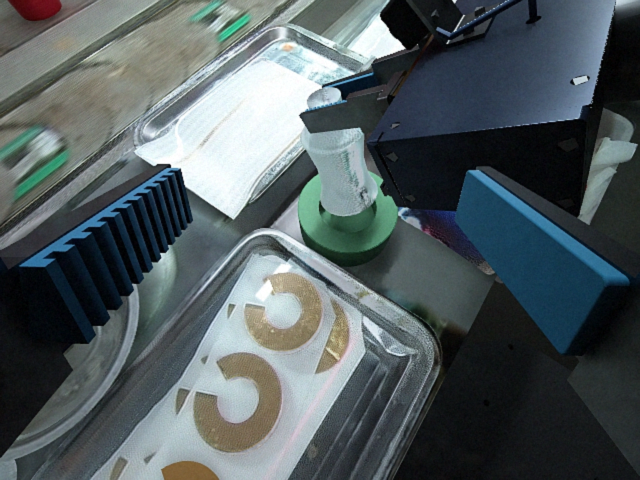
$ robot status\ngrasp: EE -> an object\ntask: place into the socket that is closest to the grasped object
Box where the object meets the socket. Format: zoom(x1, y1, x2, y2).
zoom(240, 70, 450, 280)
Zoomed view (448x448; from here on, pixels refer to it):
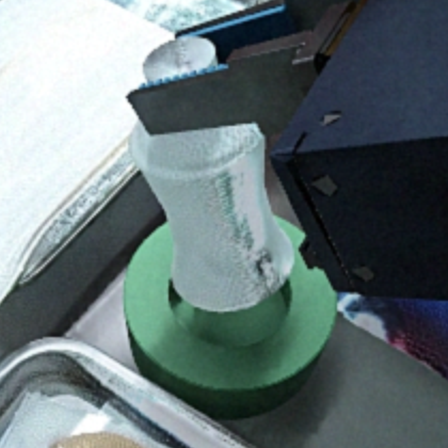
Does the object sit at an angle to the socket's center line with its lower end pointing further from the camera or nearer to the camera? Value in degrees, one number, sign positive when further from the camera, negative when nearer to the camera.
-6
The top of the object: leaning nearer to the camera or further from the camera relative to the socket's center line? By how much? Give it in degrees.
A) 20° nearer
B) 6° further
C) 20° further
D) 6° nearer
B
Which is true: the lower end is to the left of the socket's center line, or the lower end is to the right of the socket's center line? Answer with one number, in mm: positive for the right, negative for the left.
-1
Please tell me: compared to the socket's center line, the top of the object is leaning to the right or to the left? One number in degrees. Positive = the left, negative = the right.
14
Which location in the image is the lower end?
[230, 261]
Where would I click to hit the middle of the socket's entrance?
[229, 291]
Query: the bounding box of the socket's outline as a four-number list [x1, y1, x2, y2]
[168, 240, 291, 346]
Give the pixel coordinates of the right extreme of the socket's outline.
[291, 299]
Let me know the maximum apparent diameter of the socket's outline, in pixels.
124
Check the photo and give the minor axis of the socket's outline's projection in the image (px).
106
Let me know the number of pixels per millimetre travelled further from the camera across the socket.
1.6
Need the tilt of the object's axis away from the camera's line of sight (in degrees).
42
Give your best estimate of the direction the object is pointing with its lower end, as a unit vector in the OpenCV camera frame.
[0.25, 0.53, 0.81]
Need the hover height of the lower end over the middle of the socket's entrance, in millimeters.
27
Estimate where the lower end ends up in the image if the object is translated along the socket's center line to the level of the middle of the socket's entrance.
[227, 290]
